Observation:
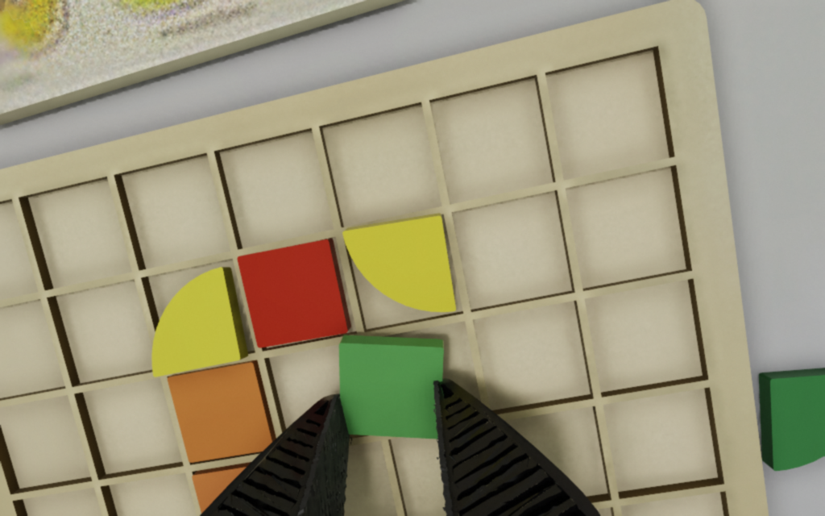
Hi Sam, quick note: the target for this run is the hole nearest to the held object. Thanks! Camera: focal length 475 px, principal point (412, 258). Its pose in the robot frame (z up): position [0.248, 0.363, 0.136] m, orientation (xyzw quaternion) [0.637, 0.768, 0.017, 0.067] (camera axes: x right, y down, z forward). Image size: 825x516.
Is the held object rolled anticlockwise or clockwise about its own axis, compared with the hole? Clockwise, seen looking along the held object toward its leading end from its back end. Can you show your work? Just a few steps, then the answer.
Across its leading end, its midline runs from (343, 380) to (441, 384)
Matched to the hole, that would run from (344, 390) to (440, 374)
So it's rolled about 14° clockwise
So: Clockwise
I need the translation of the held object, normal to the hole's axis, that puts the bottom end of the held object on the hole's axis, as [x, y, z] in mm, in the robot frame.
[-0.7, 8.4, 0.0]
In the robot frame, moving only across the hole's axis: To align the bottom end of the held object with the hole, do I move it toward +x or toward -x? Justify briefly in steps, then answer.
Move to the right ≈ 8.3 mm, along [0.05, 1.00, 0.00]
Move further from the camera ≈ -1.1 mm, along [1.00, -0.05, 0.00]
x: 8.3 × 0.05 + -1.1 × 1.0 = -0.7 mm
So: -x
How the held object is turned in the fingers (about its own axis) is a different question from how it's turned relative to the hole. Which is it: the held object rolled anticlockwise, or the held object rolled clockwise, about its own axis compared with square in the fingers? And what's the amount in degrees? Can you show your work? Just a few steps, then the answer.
Across its leading end, its midline runs from (343, 380) to (441, 384)
Square in the fingers, that would run from (344, 389) to (441, 375)
So it's rolled about 12° clockwise
So: 12° clockwise
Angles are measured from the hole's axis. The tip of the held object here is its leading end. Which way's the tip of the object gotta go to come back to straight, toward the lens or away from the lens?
Away
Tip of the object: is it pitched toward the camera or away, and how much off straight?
Toward, 8°
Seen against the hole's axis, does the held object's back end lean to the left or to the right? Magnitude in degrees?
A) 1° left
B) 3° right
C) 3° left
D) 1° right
B
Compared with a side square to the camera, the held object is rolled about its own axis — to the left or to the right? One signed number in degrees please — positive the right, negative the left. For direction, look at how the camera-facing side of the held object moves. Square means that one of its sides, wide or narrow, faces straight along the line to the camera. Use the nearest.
-9
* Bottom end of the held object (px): (392, 382)
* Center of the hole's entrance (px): (424, 378)
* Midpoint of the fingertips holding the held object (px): (390, 393)
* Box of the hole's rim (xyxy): [365, 320, 484, 433]
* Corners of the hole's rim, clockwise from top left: (365, 338), (465, 320), (484, 417), (386, 433)
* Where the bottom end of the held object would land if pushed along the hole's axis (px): (395, 374)
